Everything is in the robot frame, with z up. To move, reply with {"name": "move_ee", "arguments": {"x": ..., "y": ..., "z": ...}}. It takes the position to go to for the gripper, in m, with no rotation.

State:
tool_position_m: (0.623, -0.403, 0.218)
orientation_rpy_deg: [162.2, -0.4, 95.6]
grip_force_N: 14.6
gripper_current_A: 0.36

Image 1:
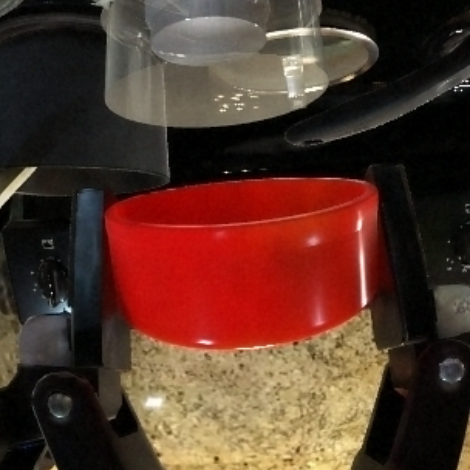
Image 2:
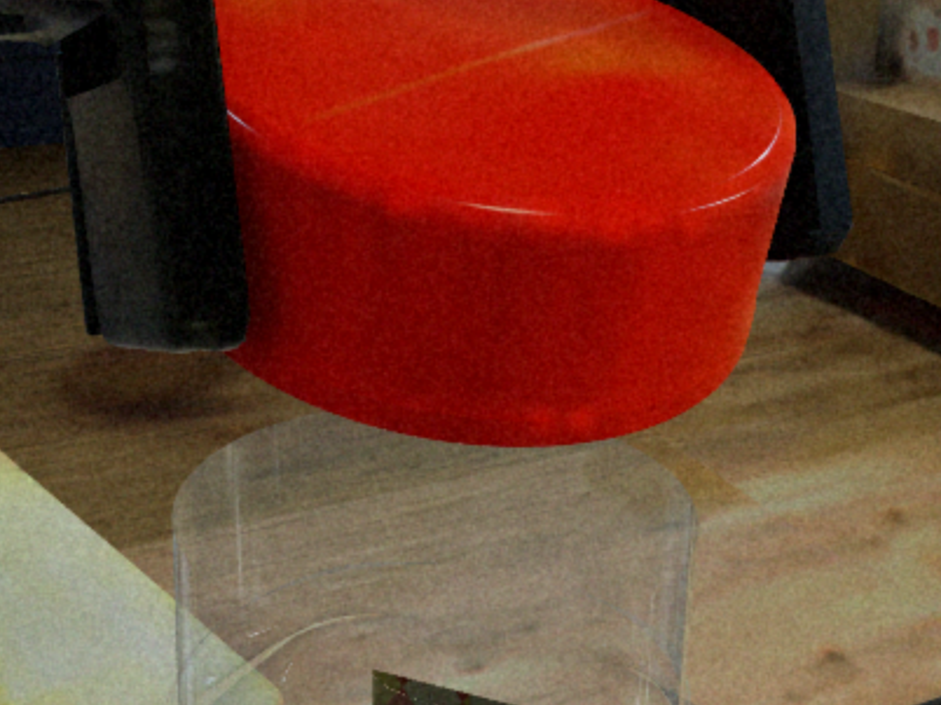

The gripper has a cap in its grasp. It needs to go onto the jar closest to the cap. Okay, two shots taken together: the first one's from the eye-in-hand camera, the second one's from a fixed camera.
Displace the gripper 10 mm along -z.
{"name": "move_ee", "arguments": {"x": 0.623, "y": -0.403, "z": 0.208}}

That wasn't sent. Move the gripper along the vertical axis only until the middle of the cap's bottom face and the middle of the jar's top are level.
{"name": "move_ee", "arguments": {"x": 0.623, "y": -0.403, "z": 0.196}}
